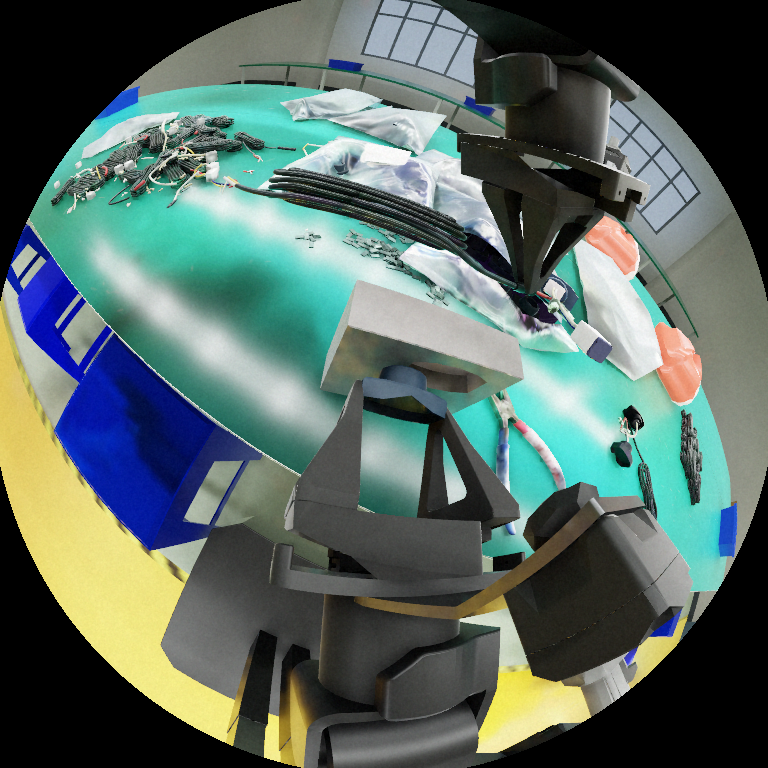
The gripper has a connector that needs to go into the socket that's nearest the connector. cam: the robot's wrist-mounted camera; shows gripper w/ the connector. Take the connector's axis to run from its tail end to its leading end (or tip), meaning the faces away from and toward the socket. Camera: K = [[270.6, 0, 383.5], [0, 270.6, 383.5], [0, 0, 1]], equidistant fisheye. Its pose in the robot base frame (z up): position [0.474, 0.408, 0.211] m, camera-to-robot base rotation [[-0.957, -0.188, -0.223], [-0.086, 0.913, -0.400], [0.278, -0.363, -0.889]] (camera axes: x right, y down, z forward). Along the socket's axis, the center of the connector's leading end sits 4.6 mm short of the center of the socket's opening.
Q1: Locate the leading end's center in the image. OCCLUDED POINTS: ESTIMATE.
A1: (404, 374)

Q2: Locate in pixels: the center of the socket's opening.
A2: (444, 379)

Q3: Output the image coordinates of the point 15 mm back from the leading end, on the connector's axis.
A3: (400, 397)

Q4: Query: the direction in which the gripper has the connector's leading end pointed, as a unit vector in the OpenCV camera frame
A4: [0.16, -0.91, 0.37]

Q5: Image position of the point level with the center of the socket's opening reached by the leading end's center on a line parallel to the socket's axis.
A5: (404, 367)

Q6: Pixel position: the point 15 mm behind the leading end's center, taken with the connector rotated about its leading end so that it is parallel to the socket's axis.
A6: (402, 397)

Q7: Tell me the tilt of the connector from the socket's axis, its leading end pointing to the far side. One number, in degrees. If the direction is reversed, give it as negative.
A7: -1

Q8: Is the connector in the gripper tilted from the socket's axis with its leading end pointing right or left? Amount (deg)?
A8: Right, 5 degrees

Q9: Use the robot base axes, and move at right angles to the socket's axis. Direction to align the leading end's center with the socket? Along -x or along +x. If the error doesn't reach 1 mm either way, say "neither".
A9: -x

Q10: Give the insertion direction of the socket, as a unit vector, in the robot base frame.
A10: [0.00, -1.00, 0.00]

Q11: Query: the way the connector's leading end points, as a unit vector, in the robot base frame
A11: [-0.07, -1.00, 0.05]

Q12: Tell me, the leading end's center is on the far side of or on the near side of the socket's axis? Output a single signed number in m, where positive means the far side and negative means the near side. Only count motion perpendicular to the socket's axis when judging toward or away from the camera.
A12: -0.0154

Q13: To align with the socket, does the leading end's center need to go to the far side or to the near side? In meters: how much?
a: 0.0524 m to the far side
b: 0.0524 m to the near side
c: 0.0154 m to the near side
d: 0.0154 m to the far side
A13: d

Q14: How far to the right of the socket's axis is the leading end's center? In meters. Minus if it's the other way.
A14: -0.0248

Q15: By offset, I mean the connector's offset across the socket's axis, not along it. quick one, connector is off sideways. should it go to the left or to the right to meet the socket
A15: to the right
